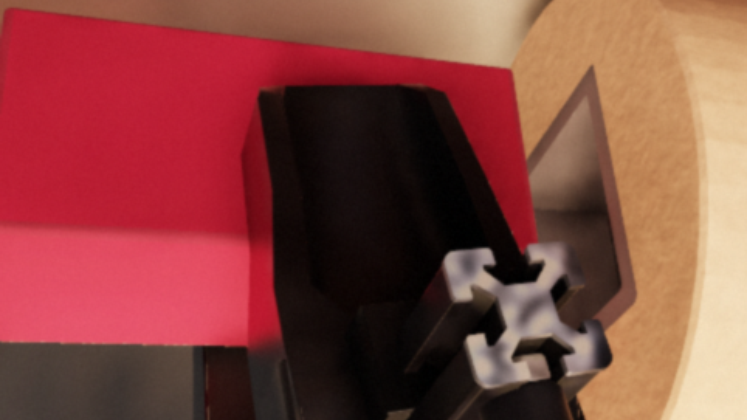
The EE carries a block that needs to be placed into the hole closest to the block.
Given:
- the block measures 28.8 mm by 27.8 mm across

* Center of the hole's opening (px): (557, 241)
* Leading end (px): (490, 215)
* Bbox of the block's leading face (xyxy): [446, 67, 547, 353]
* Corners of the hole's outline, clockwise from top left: (586, 93), (622, 288), (530, 379), (508, 205)
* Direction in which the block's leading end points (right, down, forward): [0.93, 0.07, 0.36]
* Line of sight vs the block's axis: 69 degrees
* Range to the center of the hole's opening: 14.7 cm
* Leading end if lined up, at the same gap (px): (481, 235)
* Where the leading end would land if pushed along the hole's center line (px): (567, 222)
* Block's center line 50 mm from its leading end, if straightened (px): (92, 178)
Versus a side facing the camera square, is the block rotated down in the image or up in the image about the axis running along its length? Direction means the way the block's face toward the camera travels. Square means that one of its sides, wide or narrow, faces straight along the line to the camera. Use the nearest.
Up
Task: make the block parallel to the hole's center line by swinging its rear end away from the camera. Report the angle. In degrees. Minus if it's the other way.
1
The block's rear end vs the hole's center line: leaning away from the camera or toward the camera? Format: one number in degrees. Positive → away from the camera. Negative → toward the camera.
-1
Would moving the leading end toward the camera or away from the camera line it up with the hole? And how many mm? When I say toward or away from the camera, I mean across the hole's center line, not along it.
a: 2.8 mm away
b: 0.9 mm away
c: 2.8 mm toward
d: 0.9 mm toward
a
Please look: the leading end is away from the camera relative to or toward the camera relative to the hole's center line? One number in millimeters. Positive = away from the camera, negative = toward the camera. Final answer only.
-2.8
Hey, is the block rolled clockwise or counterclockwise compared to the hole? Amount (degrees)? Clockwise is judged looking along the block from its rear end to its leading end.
0 degrees
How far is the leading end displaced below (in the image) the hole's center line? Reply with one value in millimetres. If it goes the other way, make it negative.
-2.8
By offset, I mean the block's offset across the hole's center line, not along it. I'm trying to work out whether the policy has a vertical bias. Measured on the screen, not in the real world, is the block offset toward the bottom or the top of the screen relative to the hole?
Top
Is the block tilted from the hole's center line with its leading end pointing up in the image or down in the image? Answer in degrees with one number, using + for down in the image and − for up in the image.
-1
